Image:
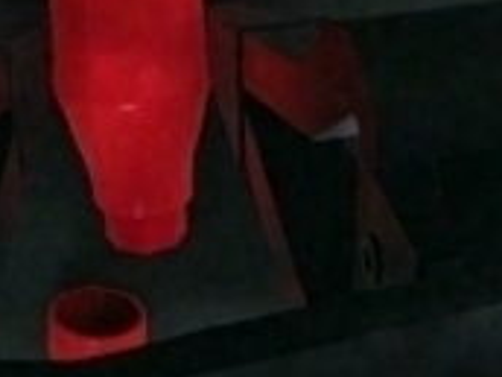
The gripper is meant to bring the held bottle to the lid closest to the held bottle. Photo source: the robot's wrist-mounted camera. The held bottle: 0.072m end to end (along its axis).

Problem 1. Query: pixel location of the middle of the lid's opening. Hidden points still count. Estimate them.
(97, 312)

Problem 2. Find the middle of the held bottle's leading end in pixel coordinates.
(146, 233)

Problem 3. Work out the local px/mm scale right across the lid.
4.8

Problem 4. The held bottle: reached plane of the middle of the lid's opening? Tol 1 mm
No

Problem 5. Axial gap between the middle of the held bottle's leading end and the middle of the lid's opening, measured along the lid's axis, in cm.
2.06 cm

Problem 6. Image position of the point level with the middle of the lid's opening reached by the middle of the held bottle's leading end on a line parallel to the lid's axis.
(140, 313)

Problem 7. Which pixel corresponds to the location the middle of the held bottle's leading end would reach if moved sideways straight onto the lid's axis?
(101, 231)

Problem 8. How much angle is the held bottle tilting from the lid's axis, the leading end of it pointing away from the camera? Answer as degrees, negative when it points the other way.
1.0

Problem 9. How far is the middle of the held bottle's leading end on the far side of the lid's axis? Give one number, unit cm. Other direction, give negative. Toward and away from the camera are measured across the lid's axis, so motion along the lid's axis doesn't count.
0.06
